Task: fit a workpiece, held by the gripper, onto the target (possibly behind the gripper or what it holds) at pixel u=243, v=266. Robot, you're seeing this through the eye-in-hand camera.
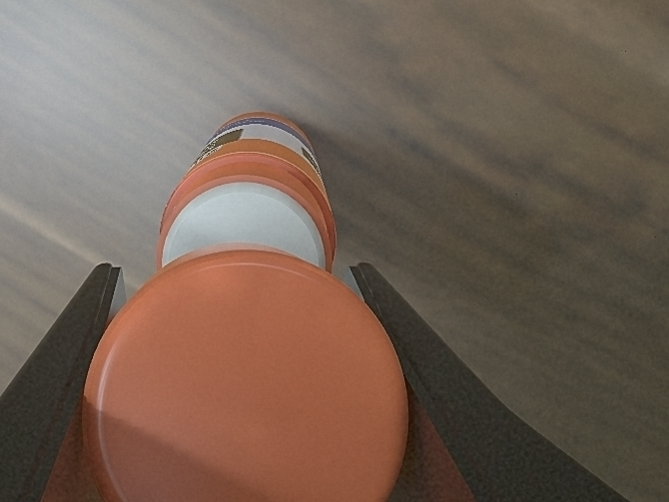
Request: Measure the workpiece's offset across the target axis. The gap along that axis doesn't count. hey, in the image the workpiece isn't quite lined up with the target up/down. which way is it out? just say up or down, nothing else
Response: down
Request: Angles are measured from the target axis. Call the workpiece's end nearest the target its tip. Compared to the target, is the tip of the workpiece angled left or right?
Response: Left.
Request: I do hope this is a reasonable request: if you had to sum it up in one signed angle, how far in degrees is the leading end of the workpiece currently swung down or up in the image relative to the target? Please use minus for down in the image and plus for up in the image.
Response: -11.1°
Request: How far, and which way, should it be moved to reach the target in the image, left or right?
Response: 1 mm left
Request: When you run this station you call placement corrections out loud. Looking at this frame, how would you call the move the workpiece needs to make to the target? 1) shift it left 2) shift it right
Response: 1
